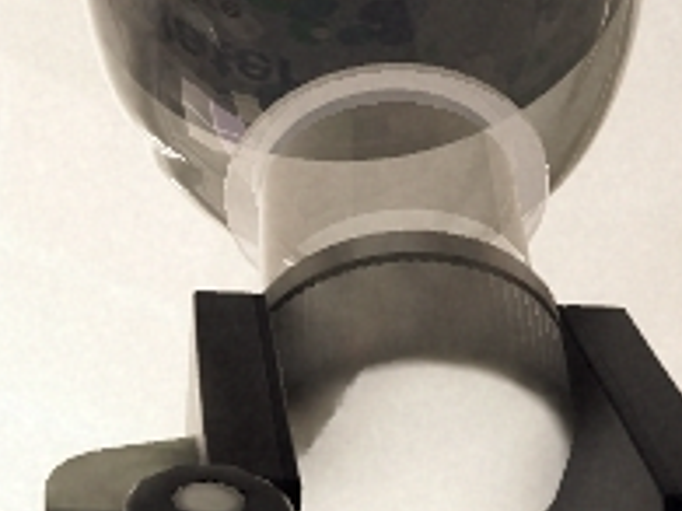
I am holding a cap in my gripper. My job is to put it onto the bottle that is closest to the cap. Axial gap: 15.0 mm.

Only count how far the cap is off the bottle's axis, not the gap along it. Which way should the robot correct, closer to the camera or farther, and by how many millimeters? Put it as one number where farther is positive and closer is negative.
-4.9 mm

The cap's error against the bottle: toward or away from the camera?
Away

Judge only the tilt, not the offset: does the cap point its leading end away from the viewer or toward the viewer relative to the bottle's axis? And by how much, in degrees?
0 degrees

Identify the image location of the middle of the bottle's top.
(386, 202)

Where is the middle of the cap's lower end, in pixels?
(401, 347)

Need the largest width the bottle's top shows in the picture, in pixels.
325 px

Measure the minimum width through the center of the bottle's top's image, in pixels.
239 px

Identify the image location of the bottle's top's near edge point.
(372, 74)

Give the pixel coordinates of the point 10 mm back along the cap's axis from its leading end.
(409, 426)

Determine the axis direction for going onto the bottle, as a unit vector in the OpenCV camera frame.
[0.01, -0.70, 0.72]

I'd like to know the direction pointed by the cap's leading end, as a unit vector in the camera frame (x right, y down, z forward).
[0.02, -0.69, 0.72]

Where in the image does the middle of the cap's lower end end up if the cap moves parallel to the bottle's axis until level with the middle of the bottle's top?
(389, 239)
